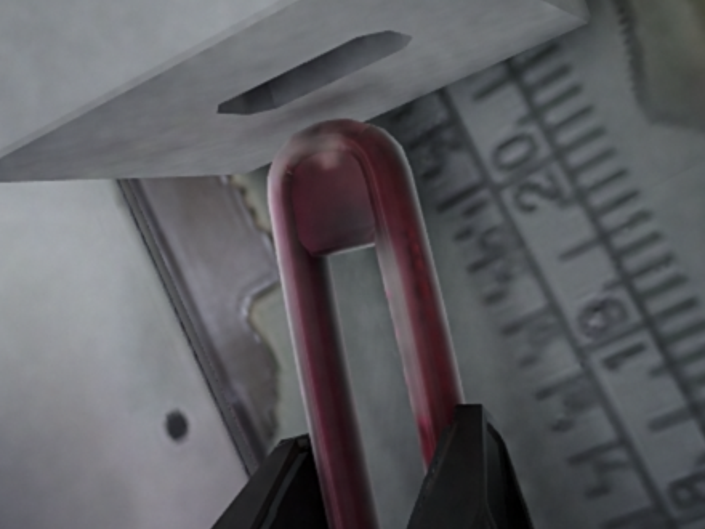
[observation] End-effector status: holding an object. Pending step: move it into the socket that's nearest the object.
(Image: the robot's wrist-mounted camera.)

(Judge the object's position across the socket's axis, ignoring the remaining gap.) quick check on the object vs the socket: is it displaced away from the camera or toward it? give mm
away from the camera, 16.3 mm
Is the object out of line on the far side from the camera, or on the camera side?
On the far side from the camera, 16.3 mm.
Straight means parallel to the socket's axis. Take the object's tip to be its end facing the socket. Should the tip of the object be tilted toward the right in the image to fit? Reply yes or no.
no
